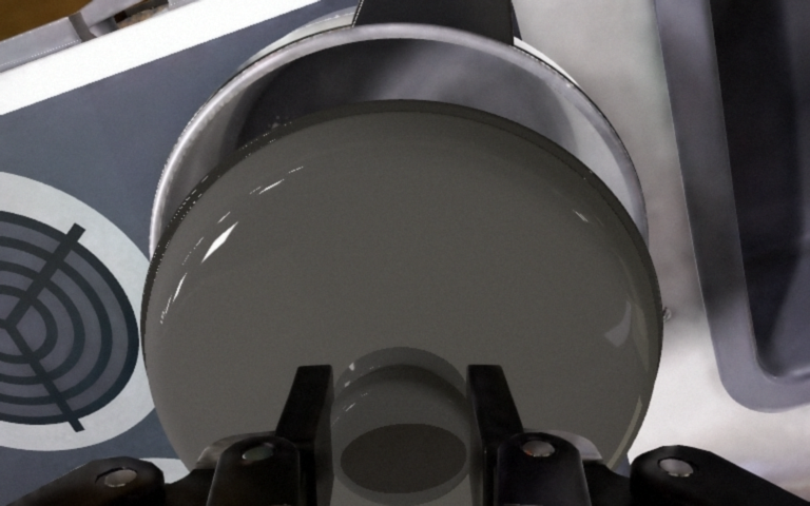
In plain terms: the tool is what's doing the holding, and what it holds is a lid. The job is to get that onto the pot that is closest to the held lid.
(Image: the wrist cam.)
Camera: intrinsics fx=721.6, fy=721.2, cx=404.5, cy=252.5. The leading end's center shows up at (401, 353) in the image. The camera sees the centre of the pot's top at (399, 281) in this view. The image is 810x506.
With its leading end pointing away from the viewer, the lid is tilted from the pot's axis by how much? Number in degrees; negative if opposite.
+3.4

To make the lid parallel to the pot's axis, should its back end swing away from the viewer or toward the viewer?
away

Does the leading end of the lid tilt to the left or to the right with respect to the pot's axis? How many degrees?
right, 0.6°

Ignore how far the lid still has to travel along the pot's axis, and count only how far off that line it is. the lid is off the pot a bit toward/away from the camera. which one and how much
away, 10.3 mm

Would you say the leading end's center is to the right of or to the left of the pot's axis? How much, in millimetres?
right, 0.3 mm
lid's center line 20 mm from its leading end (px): (401, 403)
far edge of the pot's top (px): (401, 467)
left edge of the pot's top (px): (150, 283)
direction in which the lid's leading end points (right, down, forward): [0.00, -0.41, 0.91]
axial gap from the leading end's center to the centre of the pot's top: 16.5 mm
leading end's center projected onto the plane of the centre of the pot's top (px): (401, 315)
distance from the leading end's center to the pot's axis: 10.3 mm
